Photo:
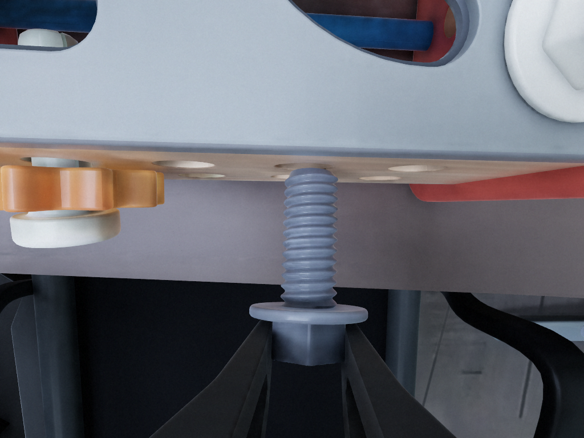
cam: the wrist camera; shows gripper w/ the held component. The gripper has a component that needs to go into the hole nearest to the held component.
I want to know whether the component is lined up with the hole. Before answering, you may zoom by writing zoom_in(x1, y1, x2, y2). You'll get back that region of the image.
zoom_in(190, 120, 430, 360)
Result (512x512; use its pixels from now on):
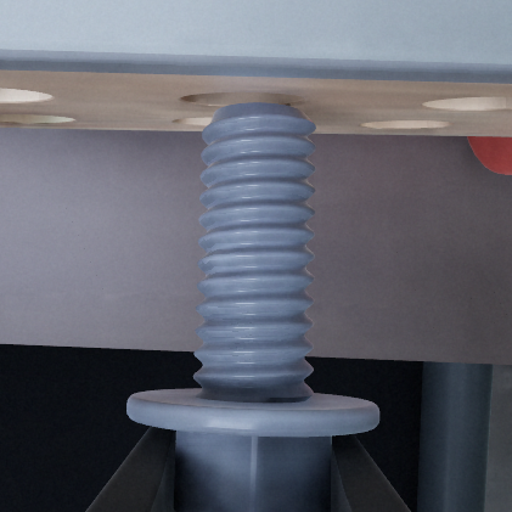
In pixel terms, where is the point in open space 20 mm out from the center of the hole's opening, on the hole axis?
(241, 242)
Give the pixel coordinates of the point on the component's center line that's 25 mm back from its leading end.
(258, 295)
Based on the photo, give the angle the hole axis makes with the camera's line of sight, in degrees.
83
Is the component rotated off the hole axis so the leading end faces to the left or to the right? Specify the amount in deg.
1 deg right
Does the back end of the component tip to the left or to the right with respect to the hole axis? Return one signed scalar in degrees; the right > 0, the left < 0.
-1
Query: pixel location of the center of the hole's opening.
(242, 99)
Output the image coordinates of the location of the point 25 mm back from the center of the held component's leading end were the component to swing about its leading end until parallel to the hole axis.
(260, 294)
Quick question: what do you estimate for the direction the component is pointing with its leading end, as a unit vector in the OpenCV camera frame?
[0.03, -0.99, 0.15]
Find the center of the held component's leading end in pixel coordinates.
(262, 115)
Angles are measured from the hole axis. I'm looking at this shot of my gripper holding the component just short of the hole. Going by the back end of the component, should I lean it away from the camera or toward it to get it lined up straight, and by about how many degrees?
Away from the camera, 10°
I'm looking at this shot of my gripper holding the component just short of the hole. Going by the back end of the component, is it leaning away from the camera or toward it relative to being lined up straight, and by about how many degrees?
Toward the camera, 10°
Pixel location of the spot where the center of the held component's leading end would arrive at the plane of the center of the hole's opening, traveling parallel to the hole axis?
(262, 99)
